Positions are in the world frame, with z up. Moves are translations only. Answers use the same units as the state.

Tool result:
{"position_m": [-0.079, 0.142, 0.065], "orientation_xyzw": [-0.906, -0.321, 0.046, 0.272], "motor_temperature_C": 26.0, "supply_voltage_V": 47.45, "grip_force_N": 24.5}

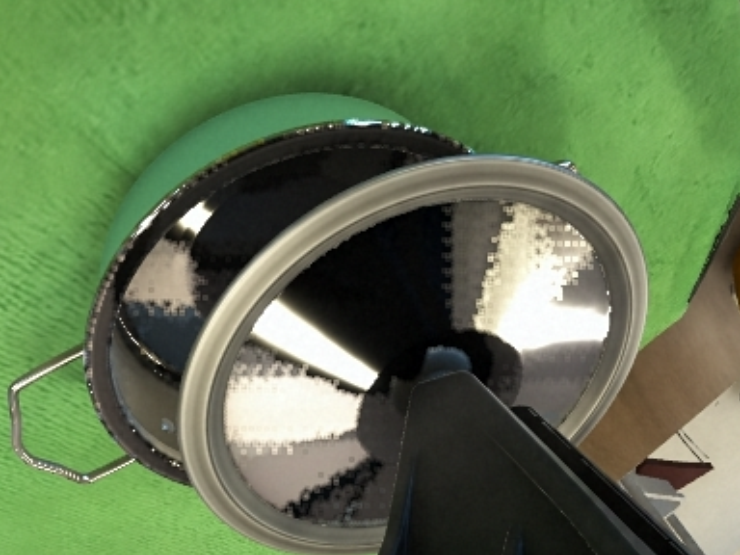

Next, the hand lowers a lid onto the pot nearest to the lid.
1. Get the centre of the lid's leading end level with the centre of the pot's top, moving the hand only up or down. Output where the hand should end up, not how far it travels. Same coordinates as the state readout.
[-0.079, 0.142, 0.043]
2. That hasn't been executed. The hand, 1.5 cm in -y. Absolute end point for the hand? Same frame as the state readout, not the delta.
[-0.079, 0.127, 0.065]
